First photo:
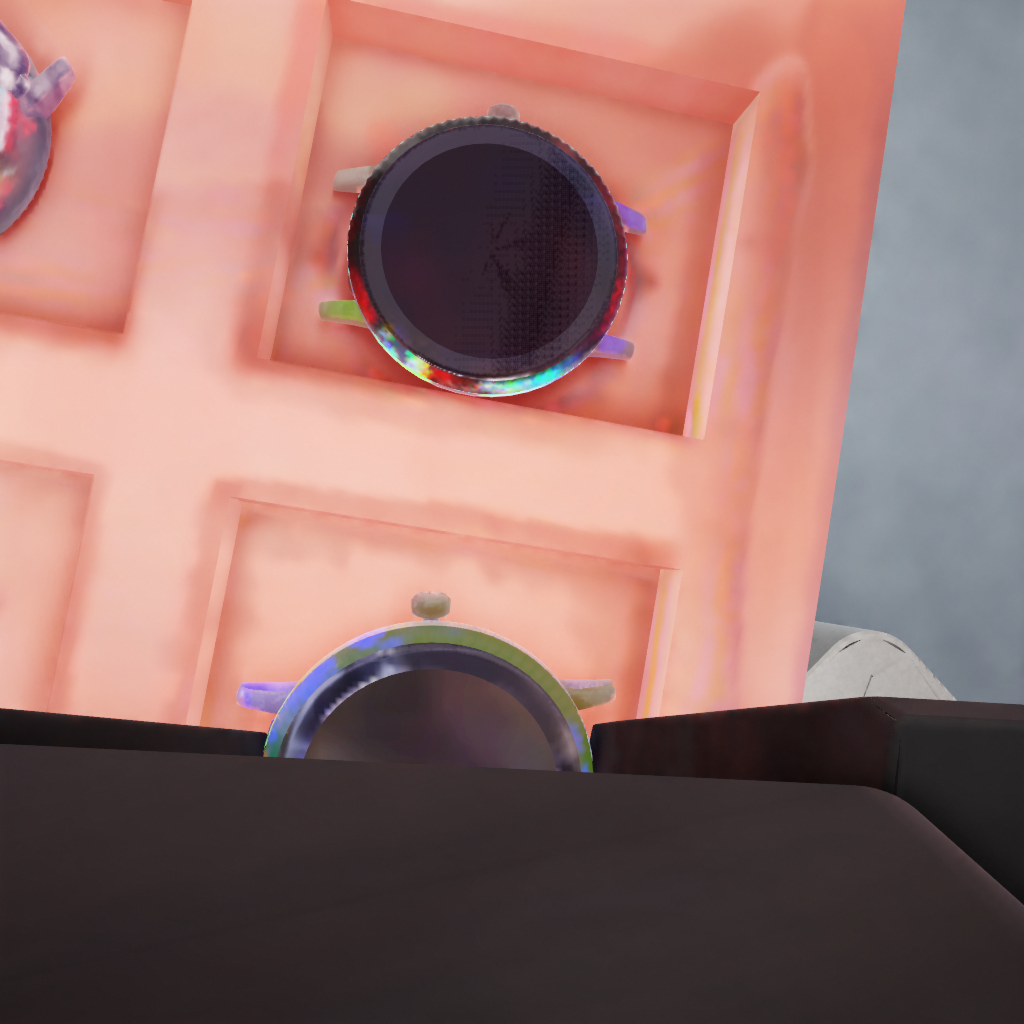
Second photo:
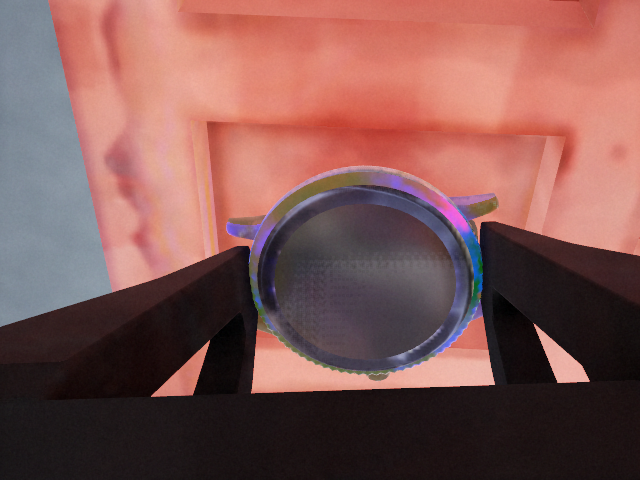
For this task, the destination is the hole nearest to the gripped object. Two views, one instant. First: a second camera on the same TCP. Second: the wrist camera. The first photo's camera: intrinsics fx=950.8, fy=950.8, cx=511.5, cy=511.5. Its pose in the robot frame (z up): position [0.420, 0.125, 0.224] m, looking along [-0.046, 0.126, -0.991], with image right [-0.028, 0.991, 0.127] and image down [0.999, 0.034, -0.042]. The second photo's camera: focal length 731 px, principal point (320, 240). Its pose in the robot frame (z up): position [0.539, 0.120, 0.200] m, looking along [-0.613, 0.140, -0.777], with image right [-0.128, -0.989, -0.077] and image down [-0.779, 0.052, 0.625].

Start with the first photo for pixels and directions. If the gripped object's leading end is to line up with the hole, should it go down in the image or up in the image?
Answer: Up
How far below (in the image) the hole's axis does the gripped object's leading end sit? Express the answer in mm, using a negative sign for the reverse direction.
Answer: 3.5
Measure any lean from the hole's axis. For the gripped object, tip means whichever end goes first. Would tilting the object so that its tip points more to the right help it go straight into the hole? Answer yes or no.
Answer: no
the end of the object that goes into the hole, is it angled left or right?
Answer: right
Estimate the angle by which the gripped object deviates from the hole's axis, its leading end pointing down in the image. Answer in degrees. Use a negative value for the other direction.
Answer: -11
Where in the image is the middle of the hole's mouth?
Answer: (429, 723)
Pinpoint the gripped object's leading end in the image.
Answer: (428, 758)
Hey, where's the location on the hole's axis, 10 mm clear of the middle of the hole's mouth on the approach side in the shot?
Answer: (432, 736)
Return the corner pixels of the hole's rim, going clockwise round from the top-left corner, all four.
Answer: (225, 492), (683, 568), (626, 947), (152, 891)
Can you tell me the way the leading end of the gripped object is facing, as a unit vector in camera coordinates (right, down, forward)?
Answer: [-0.10, -0.15, 0.98]
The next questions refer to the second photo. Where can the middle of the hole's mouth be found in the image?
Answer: (366, 247)
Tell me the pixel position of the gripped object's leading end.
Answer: (365, 256)
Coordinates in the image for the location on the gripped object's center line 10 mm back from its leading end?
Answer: (364, 283)
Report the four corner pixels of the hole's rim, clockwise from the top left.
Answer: (186, 118), (567, 134), (512, 352), (213, 334)
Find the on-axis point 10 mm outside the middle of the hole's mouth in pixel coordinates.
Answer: (365, 280)
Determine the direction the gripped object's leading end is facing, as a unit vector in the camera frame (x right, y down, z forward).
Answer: [0.08, -0.46, 0.88]
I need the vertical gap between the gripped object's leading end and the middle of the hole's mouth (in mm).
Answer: 6.9 mm
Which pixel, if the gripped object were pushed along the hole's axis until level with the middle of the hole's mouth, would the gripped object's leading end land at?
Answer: (366, 234)
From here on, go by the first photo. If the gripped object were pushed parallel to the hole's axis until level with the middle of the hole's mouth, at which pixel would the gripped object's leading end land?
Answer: (426, 748)
